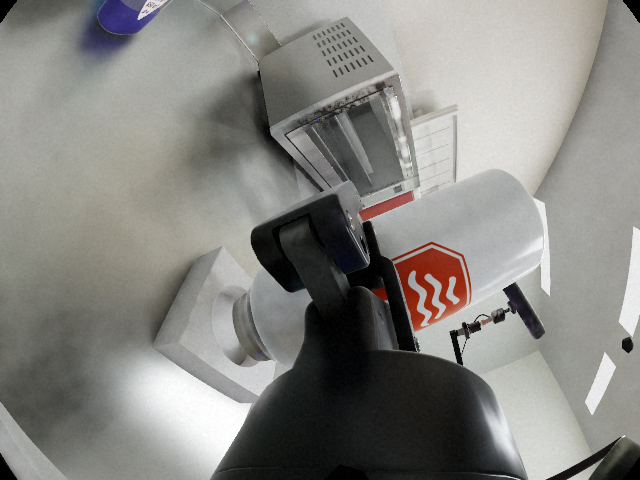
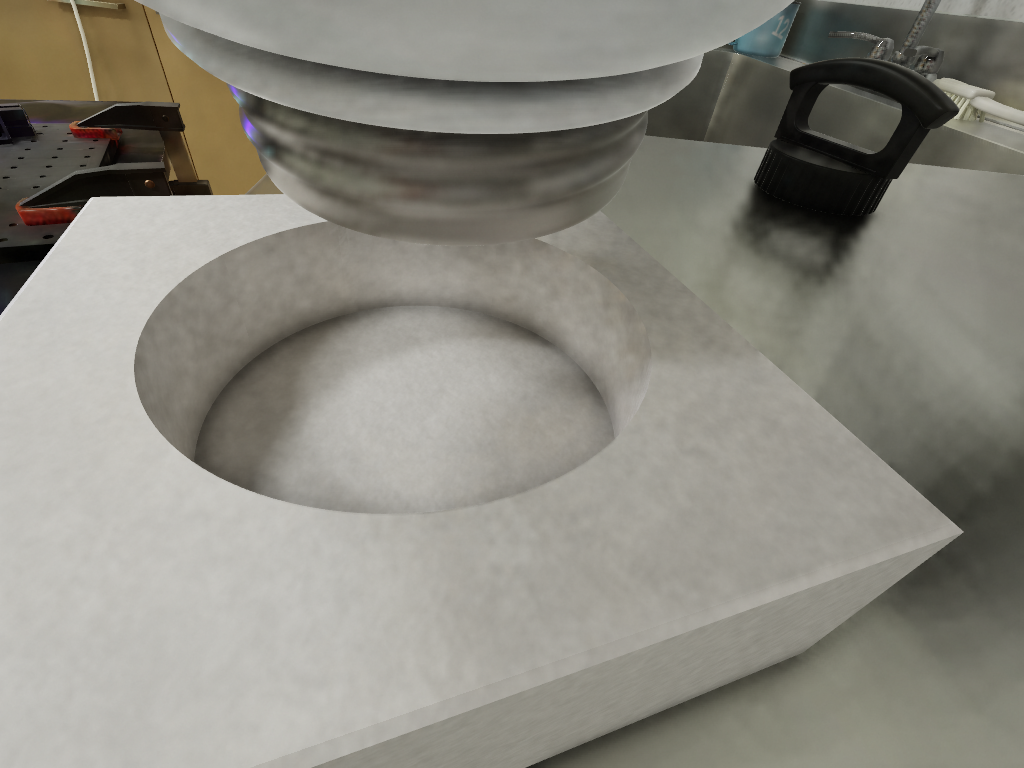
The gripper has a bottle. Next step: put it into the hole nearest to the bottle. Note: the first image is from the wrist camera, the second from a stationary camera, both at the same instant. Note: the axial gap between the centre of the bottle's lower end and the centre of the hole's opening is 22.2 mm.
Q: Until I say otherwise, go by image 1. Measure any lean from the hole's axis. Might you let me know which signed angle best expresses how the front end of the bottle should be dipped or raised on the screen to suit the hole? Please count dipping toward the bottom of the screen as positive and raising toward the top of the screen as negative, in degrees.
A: -4°
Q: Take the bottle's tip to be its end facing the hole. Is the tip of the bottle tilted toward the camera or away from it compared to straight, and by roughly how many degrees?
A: Toward the camera, 10°
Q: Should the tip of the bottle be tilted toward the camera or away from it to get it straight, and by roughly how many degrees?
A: Away from the camera, 10°
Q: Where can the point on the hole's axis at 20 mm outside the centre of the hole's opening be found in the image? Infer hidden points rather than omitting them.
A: (259, 321)
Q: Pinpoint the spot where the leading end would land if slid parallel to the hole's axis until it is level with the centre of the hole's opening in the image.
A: (232, 333)
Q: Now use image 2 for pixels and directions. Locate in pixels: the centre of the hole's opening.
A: (417, 310)
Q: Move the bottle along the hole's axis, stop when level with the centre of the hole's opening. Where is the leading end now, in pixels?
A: (449, 266)
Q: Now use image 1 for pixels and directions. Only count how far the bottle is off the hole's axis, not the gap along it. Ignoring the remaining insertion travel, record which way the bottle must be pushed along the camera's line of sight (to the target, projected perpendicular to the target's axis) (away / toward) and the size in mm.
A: Away, 16.0 mm
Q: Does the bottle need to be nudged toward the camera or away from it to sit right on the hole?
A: Away from it
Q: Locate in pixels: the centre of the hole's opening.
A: (242, 325)
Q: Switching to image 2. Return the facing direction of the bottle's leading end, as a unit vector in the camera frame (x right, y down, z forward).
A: [-0.09, 0.62, 0.78]
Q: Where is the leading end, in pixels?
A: (451, 141)
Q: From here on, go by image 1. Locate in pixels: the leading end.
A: (252, 328)
